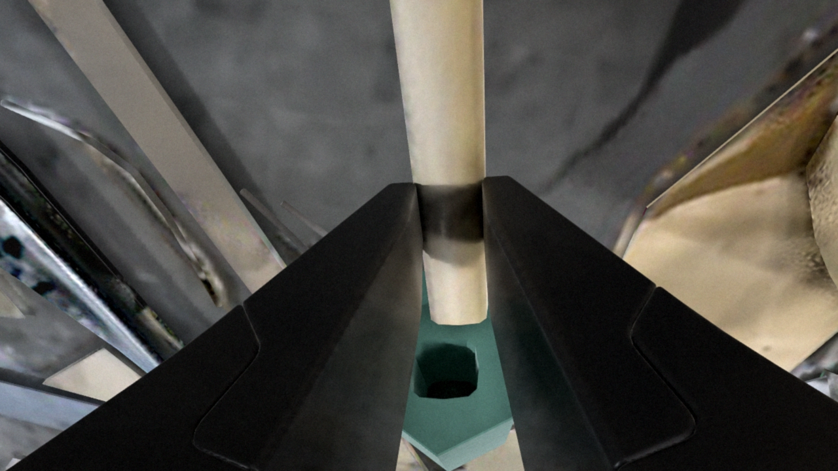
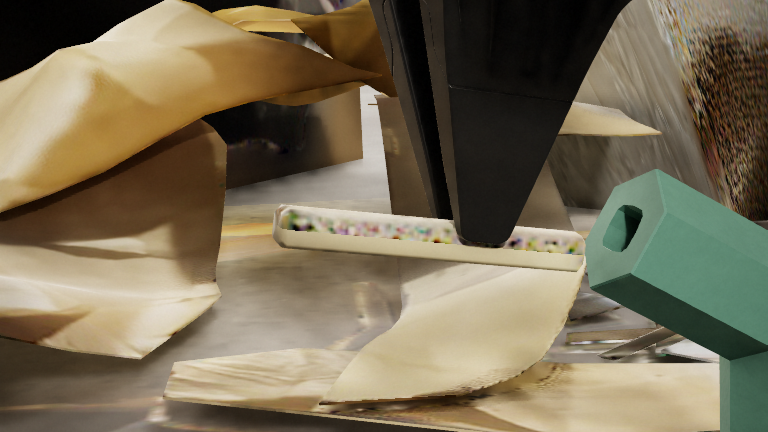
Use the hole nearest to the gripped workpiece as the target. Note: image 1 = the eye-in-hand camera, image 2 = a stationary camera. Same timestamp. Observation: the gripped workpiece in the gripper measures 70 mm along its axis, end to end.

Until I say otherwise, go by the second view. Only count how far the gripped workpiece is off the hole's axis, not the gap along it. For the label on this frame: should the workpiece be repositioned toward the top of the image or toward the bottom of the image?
Top

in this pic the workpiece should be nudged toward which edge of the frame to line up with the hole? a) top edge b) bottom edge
a

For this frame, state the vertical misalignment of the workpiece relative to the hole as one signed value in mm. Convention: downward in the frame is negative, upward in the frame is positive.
-9 mm

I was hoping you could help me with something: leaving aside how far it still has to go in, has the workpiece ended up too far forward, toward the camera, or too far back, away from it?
back

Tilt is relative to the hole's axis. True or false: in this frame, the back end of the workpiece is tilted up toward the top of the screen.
False
